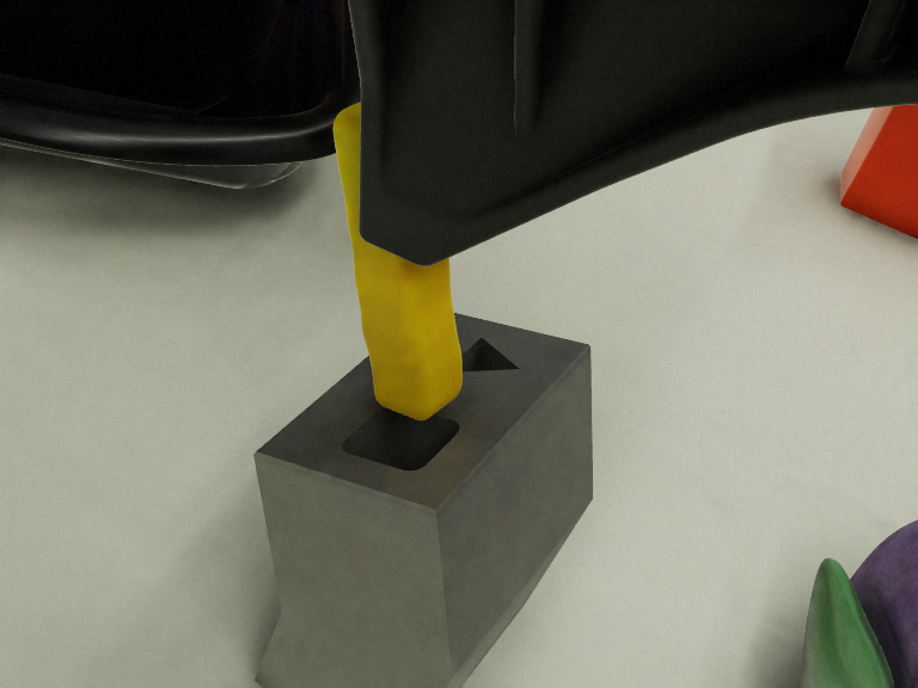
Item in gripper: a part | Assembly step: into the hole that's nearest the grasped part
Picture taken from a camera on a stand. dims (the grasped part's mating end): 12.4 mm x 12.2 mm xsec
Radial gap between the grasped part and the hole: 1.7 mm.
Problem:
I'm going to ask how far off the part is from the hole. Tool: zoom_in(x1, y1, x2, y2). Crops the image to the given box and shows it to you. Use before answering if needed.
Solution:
zoom_in(310, 260, 610, 560)
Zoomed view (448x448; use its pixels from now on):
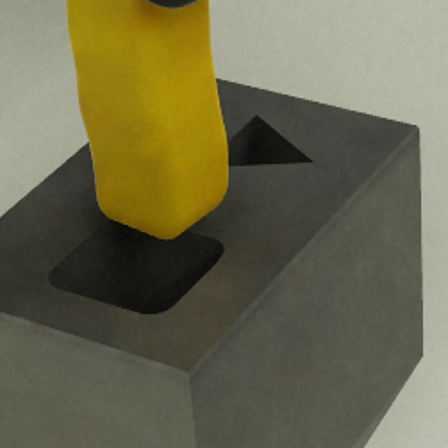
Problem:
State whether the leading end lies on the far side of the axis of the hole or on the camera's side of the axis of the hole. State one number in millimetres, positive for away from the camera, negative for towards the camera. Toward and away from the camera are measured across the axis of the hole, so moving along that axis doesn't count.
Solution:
6
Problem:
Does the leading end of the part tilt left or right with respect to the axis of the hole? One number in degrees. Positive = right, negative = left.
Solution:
1
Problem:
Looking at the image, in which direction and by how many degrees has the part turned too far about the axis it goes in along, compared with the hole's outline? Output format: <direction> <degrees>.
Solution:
clockwise 7
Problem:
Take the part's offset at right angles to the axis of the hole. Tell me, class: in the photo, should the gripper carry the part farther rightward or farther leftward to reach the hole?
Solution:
It should carry it farther leftward.
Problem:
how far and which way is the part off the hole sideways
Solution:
4 mm right
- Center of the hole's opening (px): (137, 263)
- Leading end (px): (164, 213)
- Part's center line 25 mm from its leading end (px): (140, 19)
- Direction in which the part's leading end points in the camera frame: [0.08, 0.85, 0.52]
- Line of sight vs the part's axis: 56°
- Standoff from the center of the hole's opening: 2 mm
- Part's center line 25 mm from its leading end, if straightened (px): (145, 18)
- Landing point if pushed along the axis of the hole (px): (165, 228)
